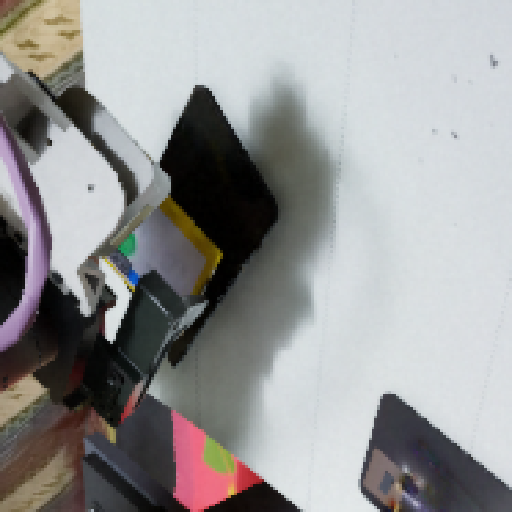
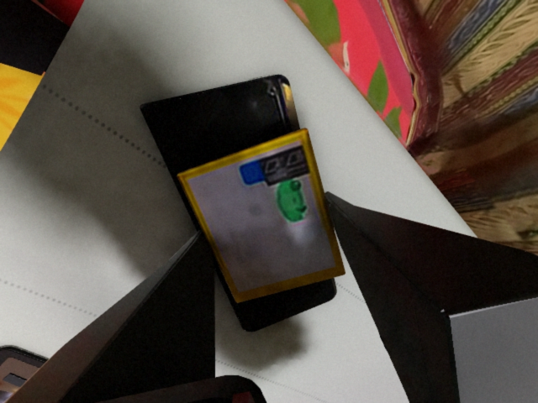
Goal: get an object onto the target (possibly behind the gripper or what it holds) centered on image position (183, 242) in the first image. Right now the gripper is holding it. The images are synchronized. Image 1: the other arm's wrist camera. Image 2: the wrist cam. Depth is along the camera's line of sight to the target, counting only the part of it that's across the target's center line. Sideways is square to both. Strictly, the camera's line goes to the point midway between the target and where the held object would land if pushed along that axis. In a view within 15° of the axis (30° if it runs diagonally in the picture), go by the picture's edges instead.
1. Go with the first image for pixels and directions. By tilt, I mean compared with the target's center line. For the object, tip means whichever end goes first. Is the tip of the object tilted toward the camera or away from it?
away

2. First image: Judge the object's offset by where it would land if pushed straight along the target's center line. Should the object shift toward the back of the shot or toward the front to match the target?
Toward the front

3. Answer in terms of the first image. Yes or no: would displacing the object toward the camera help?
Yes

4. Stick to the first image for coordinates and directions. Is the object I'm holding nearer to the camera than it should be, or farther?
It's farther than it should be.

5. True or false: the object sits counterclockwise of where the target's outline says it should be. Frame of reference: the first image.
True.

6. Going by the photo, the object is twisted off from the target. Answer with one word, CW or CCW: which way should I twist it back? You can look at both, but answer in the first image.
CW

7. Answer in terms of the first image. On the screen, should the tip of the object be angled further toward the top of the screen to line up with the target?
No

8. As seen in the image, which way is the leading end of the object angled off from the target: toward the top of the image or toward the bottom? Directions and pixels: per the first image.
top

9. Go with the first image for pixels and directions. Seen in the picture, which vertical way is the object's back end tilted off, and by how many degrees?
Down, 13.3°
